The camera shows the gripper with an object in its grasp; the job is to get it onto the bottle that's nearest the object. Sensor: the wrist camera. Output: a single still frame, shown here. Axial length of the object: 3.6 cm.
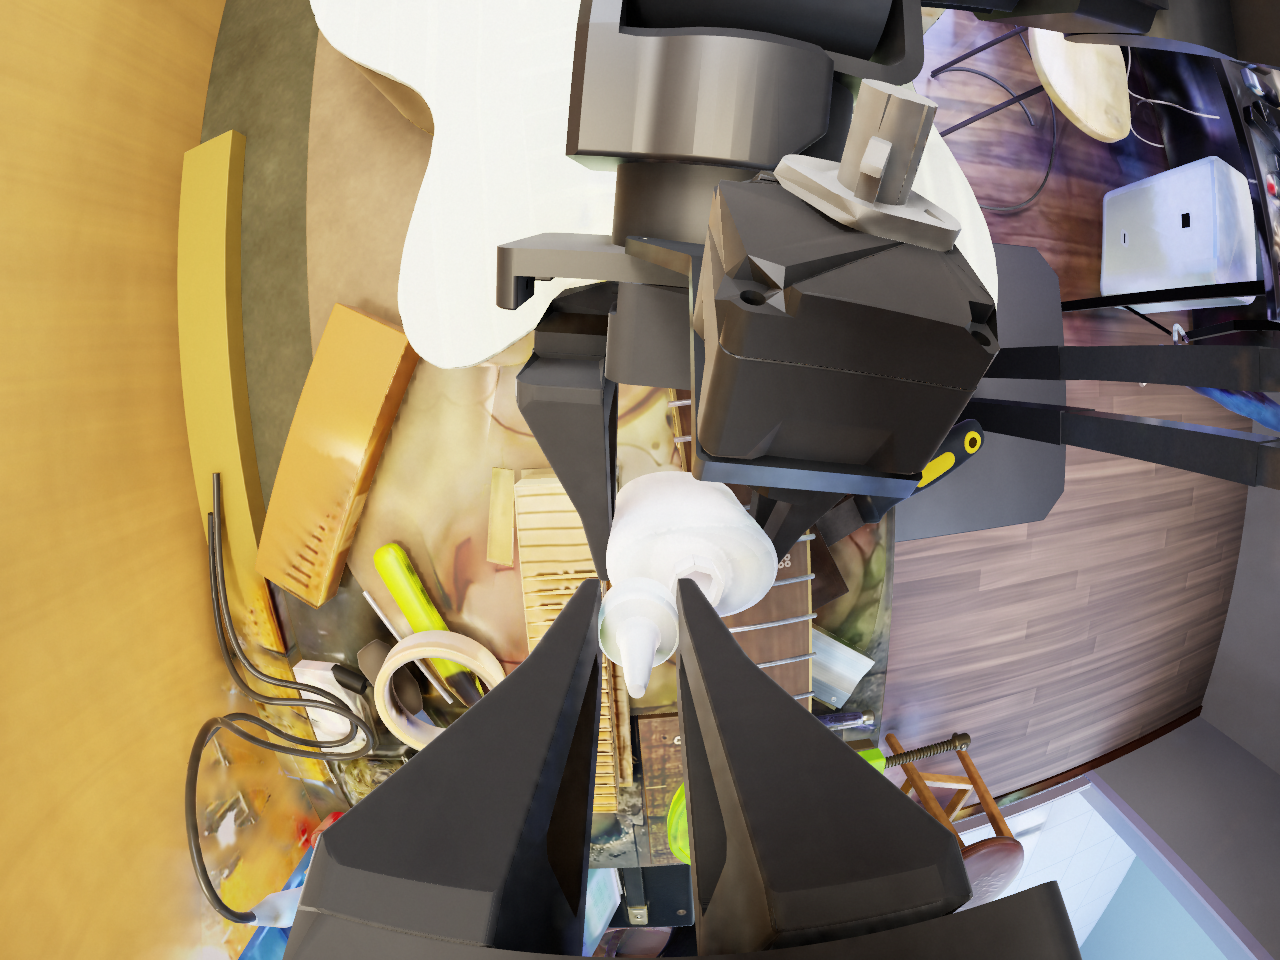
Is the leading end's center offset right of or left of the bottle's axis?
Left
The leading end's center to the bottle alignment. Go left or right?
Right
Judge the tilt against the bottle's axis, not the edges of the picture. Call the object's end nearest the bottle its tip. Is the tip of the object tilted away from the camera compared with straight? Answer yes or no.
yes
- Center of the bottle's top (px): [697, 589]
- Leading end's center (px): [638, 614]
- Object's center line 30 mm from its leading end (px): [637, 676]
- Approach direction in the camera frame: [0.00, -0.17, 0.98]
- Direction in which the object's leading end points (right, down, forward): [0.01, -0.09, 1.00]
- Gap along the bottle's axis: 1.27 cm
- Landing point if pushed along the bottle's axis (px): [639, 592]
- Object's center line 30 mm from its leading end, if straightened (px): [638, 690]
